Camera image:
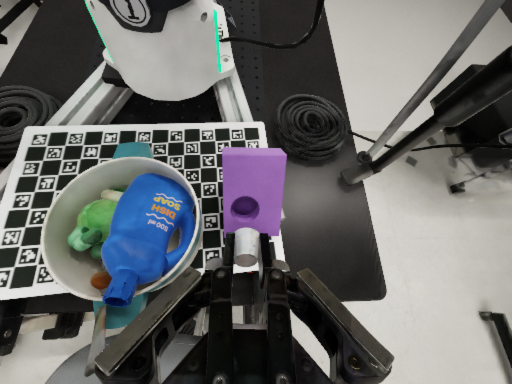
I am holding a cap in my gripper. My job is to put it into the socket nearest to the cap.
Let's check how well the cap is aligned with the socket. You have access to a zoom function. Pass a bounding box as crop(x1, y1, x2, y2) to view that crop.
crop(200, 170, 300, 270)
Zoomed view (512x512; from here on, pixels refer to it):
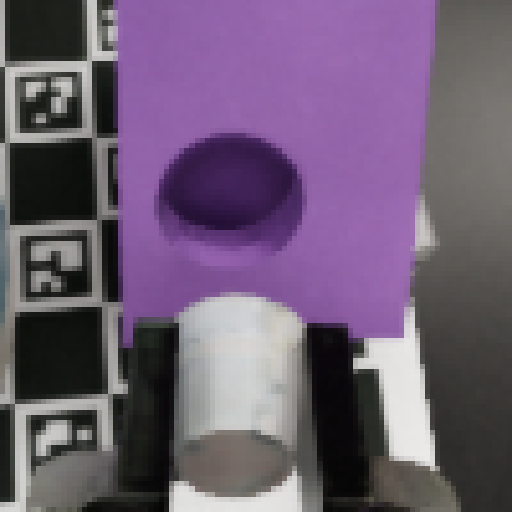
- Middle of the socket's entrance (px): [230, 203]
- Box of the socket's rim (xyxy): [155, 134, 304, 268]
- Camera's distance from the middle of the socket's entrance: 20.5 cm
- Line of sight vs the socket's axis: 28.3°
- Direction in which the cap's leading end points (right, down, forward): [-0.02, -0.63, 0.78]
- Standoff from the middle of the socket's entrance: 21.4 mm
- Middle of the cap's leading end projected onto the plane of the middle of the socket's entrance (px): [228, 275]
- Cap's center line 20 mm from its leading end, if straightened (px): [246, 418]

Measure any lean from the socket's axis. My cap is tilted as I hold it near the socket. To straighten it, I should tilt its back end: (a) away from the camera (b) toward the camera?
b

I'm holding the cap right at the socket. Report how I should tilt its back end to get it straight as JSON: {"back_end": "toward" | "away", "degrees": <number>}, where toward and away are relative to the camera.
{"back_end": "toward", "degrees": 14.9}

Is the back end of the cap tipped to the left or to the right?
left

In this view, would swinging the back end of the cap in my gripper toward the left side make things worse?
Yes

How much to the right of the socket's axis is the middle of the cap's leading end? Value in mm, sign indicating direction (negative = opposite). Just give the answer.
-1.9

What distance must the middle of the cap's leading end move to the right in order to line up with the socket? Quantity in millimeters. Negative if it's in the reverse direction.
1.9

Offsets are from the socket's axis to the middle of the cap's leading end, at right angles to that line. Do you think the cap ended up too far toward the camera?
No

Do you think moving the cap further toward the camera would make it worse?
No
